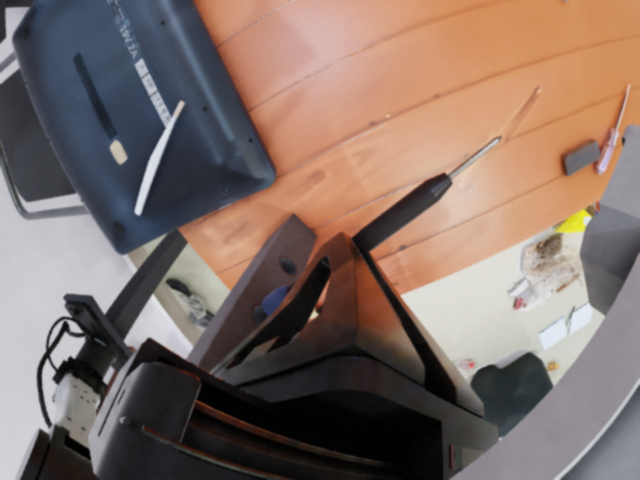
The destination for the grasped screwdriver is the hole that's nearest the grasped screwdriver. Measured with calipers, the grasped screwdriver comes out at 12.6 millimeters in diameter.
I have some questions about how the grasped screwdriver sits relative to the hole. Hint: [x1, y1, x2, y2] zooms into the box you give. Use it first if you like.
[220, 260, 320, 360]
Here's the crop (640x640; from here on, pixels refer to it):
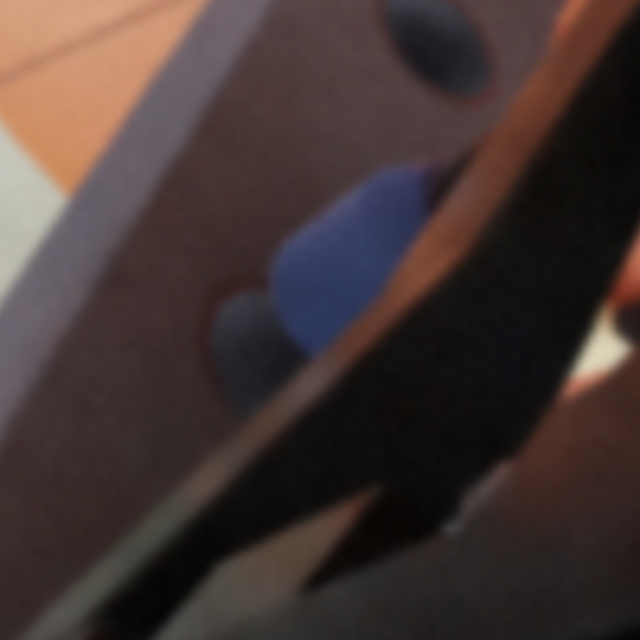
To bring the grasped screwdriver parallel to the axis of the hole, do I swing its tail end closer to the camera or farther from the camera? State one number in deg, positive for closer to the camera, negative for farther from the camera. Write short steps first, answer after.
If it were straight, the grasped screwdriver would be seen about 49° from end-on
It's seen about 46° from end-on
Its tail end leans 49 - 46 = 3° closer to the camera, so its leading end points farther from the camera
Answer: -3
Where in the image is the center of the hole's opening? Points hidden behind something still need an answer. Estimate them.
(284, 367)
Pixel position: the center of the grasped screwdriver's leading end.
(324, 310)
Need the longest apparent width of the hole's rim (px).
176
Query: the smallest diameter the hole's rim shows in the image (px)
117
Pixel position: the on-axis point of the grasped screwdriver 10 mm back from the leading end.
(399, 257)
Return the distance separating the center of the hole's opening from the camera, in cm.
15.6 cm
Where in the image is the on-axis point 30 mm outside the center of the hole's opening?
(518, 187)
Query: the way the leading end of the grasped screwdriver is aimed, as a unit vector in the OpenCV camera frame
[-0.69, 0.55, 0.47]
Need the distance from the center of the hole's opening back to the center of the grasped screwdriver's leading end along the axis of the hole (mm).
7.3
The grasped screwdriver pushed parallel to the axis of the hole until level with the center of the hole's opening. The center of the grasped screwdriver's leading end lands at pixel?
(273, 349)
